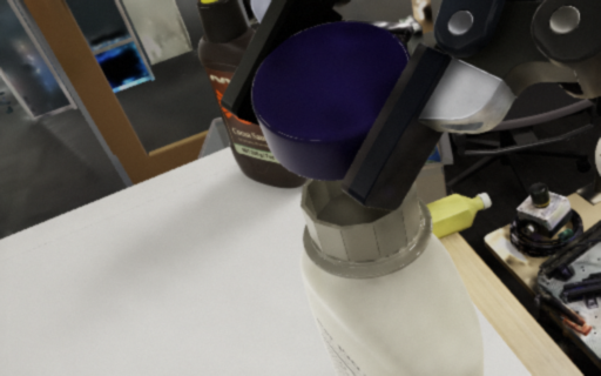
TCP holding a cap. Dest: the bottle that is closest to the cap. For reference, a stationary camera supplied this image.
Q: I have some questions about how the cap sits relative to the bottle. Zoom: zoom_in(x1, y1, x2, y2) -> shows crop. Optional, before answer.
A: zoom_in(180, 0, 480, 300)
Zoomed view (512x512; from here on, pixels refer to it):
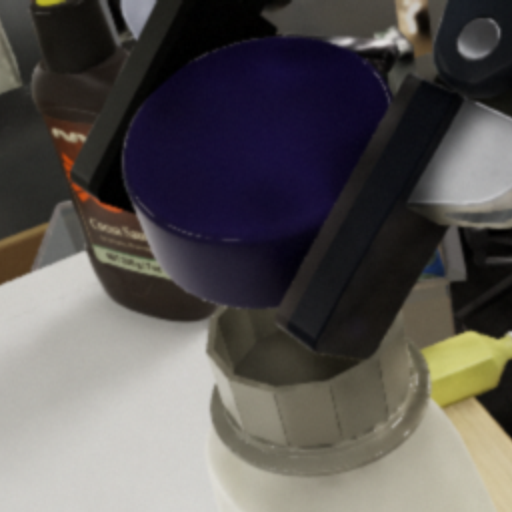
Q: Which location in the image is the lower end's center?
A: (272, 204)
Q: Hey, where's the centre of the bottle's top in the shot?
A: (302, 321)
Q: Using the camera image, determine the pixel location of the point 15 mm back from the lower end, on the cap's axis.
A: (254, 139)
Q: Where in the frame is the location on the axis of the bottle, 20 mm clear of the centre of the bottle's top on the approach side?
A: (279, 227)
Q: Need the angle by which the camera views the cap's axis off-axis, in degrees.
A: 40°
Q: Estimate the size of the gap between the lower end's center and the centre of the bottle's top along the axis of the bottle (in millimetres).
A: 24.4 mm
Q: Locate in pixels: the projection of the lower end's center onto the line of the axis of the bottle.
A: (274, 204)
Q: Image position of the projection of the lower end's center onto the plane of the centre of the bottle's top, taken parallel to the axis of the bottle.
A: (300, 320)
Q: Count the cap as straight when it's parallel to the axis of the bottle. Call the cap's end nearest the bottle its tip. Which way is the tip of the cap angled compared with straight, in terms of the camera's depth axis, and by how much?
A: Away from the camera, 18°
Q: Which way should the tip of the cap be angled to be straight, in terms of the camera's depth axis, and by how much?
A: Toward the camera, 18°
